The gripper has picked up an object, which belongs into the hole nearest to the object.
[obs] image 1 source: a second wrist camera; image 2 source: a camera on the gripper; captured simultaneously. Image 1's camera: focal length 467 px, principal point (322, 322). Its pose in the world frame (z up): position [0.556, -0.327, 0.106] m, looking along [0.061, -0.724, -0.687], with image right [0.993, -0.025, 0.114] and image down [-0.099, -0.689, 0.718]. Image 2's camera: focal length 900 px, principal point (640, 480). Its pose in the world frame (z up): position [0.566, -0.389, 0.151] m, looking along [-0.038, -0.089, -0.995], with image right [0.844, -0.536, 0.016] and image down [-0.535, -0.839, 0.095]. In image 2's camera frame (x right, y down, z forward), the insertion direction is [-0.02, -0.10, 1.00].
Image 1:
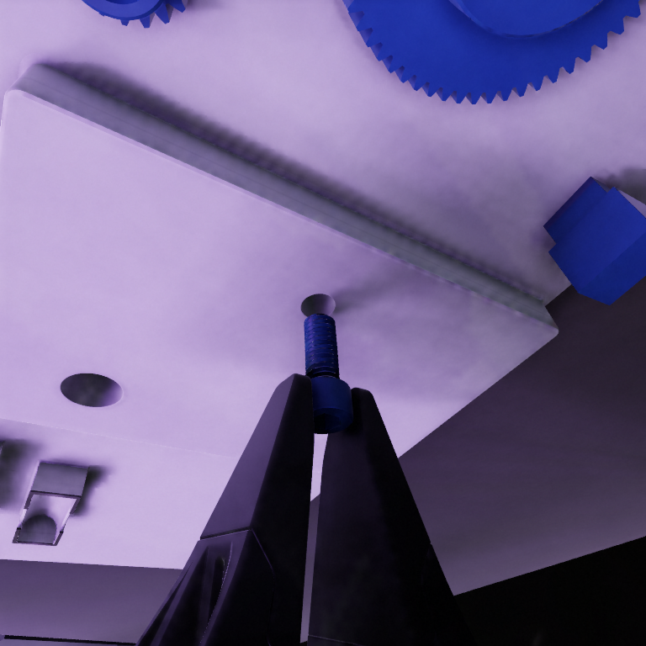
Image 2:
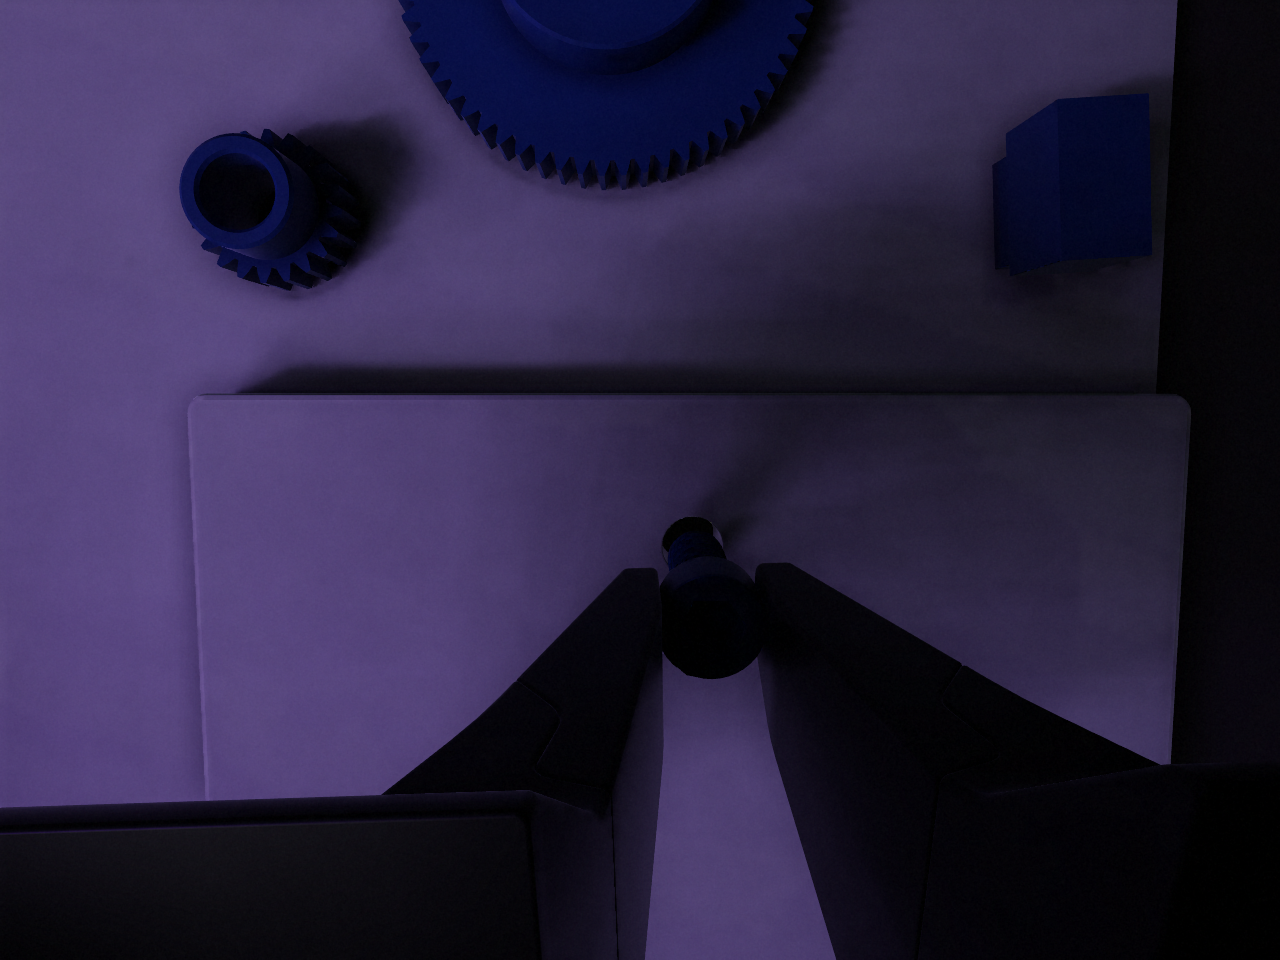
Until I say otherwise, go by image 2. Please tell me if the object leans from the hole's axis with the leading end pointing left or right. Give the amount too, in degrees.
right, 0.5 degrees
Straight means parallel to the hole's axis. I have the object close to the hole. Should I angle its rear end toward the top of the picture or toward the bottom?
Top
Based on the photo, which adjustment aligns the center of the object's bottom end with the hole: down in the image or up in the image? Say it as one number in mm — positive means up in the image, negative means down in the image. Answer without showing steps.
0.6
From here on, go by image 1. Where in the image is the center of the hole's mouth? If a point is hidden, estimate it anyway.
(318, 306)
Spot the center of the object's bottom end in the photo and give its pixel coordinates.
(319, 322)
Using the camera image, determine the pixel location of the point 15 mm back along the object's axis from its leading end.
(322, 371)
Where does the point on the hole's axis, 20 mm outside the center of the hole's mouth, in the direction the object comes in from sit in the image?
(327, 365)
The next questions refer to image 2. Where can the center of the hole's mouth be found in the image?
(692, 546)
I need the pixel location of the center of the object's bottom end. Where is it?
(695, 556)
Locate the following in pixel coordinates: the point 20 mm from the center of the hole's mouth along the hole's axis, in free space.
(704, 573)
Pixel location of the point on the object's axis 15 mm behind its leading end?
(703, 588)
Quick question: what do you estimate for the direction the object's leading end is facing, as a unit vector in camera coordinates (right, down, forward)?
[-0.01, -0.19, 0.98]
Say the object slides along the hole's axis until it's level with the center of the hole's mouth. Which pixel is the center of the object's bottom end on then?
(692, 550)
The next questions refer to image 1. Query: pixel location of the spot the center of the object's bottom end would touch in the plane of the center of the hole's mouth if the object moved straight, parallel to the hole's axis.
(317, 308)
